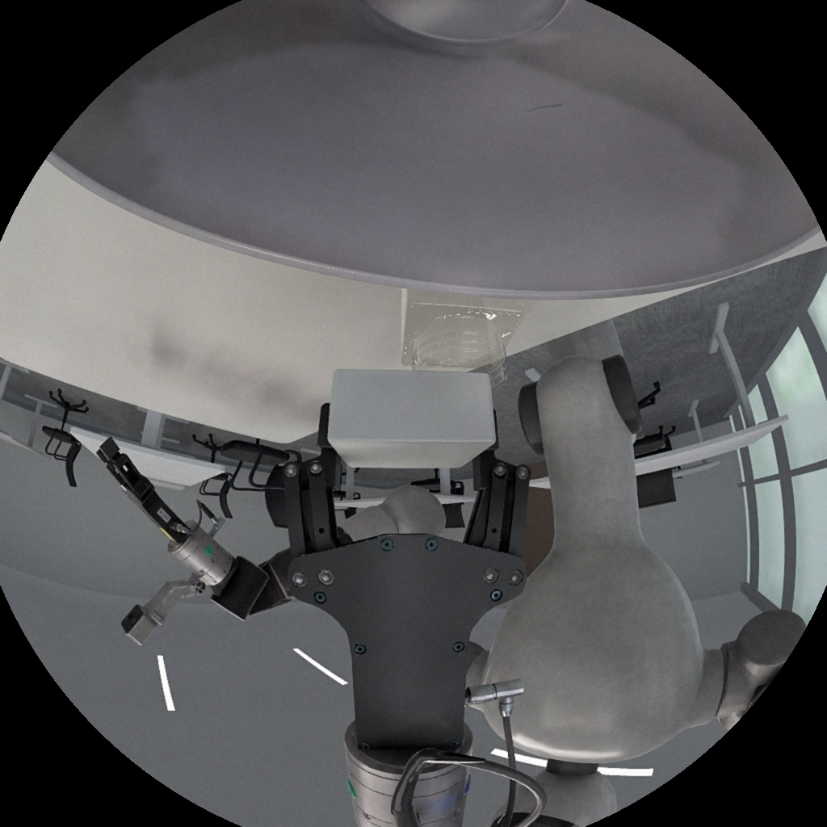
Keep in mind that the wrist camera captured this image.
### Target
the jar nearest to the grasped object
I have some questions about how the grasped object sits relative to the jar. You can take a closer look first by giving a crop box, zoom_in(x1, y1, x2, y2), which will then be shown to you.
zoom_in(200, 180, 560, 540)
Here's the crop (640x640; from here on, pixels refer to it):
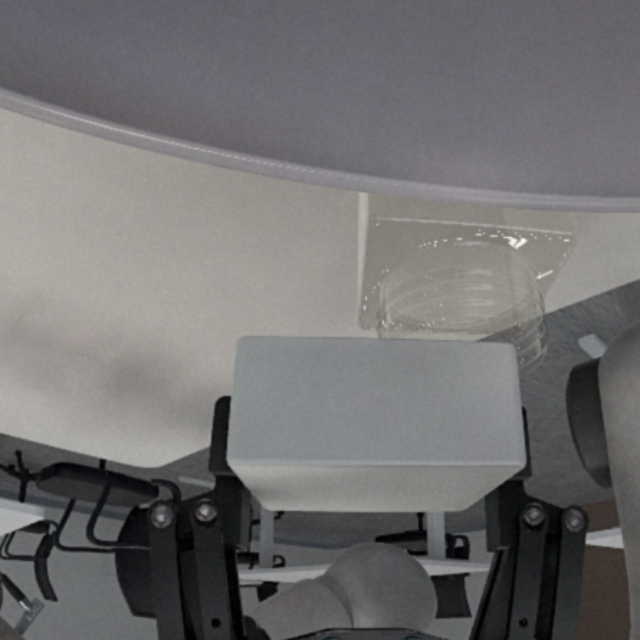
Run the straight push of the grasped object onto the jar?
No. Shift the grasped object 24.7 mm to the right and 11.3 mm away from the viewer. Then guide it straight on.
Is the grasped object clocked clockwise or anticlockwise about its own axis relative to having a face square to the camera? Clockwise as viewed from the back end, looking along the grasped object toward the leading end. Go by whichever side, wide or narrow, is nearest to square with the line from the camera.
clockwise
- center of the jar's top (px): [464, 359]
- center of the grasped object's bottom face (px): [370, 389]
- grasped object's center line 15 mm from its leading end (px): [370, 448]
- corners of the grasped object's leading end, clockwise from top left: [234, 335], [518, 342], [460, 426], [268, 423]
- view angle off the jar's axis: 64°
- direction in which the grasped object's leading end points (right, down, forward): [-0.01, -0.95, 0.32]
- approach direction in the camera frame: [-0.01, -0.94, 0.35]
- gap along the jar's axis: 12.5 mm
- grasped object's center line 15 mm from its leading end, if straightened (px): [371, 448]
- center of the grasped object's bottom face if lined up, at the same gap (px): [468, 402]
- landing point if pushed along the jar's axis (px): [370, 344]
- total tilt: 2°
